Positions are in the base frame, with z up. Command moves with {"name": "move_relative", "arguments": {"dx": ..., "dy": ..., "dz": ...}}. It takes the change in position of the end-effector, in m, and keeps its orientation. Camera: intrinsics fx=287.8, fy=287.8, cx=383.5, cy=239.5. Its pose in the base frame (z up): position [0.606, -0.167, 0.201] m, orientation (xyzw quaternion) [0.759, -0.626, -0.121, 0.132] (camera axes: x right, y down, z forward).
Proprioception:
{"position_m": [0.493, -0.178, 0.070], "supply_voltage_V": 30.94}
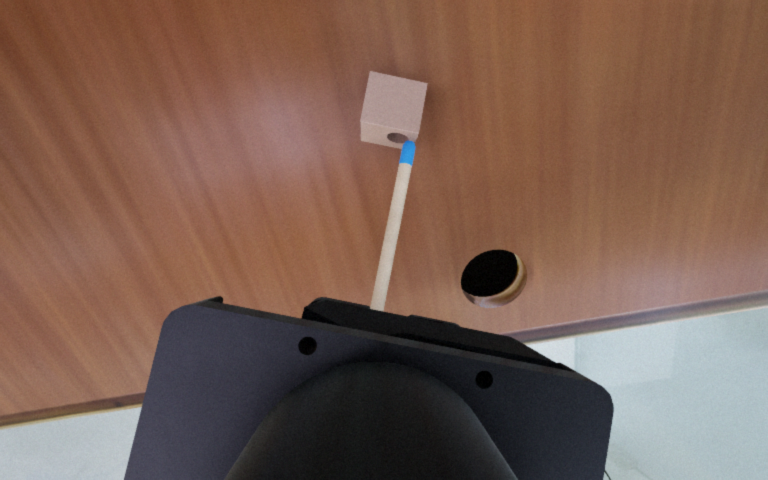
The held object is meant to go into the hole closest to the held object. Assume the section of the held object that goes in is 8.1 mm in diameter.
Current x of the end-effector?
0.493 m
